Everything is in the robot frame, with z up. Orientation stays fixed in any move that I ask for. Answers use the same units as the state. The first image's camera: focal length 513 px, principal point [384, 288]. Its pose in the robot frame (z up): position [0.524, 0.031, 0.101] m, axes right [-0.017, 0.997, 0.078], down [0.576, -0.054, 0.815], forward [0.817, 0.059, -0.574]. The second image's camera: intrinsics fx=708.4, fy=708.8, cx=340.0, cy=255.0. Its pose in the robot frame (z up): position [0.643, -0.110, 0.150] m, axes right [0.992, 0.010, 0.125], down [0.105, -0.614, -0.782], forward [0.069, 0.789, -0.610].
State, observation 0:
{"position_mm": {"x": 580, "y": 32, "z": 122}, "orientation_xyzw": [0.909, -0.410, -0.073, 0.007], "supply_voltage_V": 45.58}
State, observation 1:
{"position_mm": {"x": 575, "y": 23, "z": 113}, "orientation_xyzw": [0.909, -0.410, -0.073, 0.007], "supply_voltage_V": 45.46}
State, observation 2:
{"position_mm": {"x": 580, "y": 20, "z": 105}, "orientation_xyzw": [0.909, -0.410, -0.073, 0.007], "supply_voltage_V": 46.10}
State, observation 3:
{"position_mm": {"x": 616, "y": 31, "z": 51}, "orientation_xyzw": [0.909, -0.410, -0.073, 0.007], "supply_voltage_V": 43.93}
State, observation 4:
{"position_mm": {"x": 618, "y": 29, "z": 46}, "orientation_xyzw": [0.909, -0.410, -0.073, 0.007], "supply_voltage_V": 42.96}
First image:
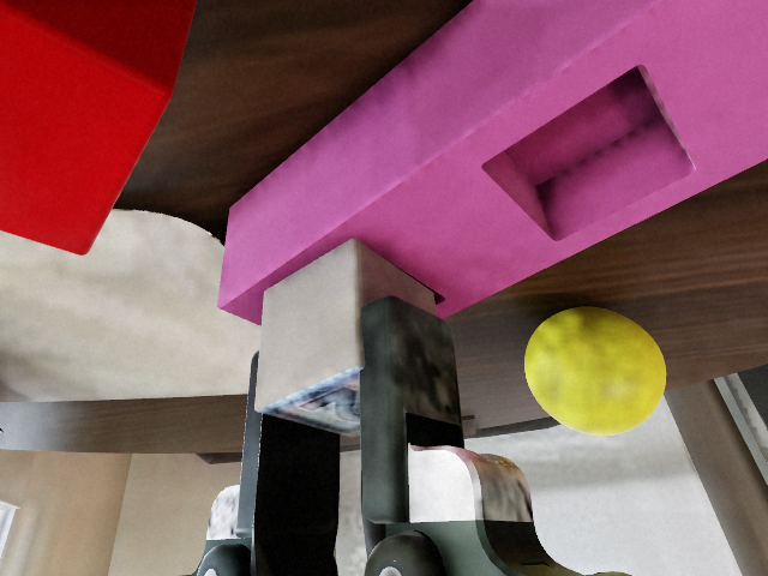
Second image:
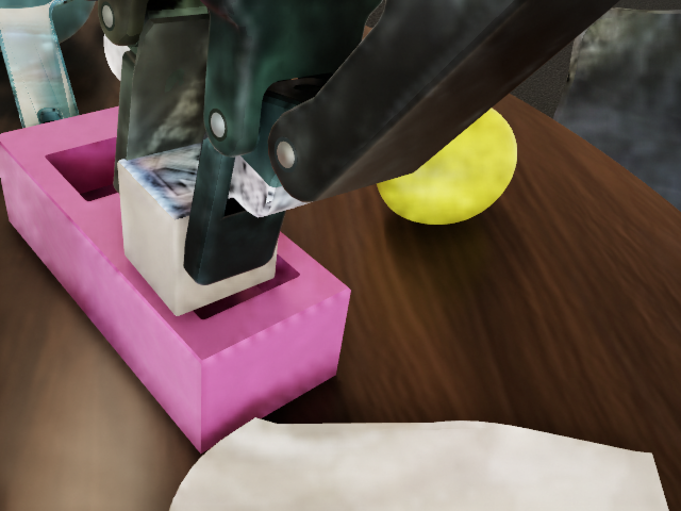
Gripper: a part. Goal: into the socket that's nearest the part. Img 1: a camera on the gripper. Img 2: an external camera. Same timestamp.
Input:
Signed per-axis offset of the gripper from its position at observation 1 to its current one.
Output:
{"x": 43, "y": 6, "z": -67}

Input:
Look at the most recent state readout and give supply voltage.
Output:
42.96 V

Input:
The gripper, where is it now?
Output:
{"x": 618, "y": 29, "z": 46}

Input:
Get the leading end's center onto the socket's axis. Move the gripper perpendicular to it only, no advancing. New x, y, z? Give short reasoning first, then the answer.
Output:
Now at {"x": 618, "y": 29, "z": 46}
Move by {"x": 5, "y": 2, "z": 0}
x: 618 + 5 = 623
y: 29 + 2 = 31
z: 46 + 0 = 46
Answer: {"x": 623, "y": 31, "z": 46}
